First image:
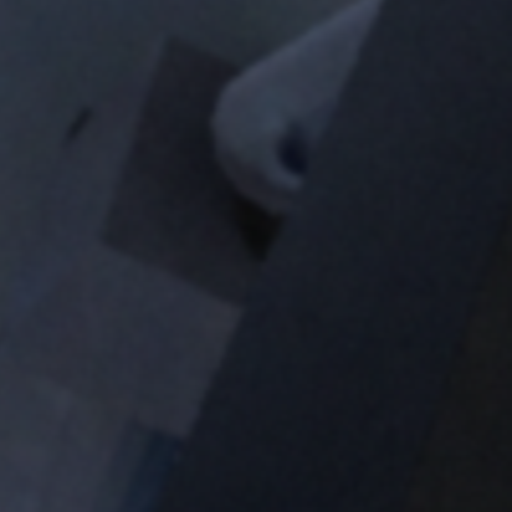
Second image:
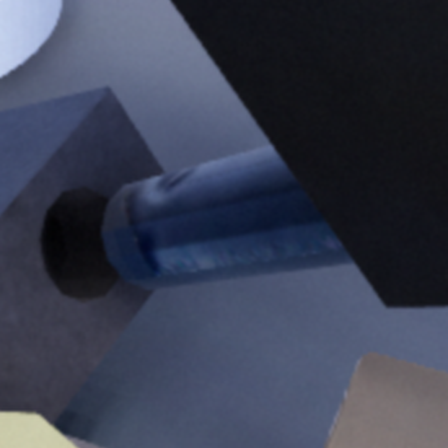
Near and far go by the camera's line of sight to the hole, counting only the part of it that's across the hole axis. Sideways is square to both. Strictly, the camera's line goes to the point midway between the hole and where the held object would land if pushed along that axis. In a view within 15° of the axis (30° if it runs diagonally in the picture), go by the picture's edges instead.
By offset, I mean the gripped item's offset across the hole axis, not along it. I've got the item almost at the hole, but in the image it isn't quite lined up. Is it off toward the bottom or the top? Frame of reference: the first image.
top
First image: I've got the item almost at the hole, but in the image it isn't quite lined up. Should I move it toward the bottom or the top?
bottom
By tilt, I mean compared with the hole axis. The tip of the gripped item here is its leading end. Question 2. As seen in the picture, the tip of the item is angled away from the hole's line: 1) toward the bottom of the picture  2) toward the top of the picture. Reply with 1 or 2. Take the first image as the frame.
2
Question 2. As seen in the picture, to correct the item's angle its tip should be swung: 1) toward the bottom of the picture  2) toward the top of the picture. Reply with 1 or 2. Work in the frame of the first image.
1
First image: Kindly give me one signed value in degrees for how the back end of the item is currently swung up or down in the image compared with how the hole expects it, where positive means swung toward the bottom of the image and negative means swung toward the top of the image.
+9°
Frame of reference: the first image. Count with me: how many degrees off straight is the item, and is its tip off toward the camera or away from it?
6 degrees, away from the camera.
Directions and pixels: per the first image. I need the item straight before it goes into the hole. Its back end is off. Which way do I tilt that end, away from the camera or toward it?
Away from the camera.
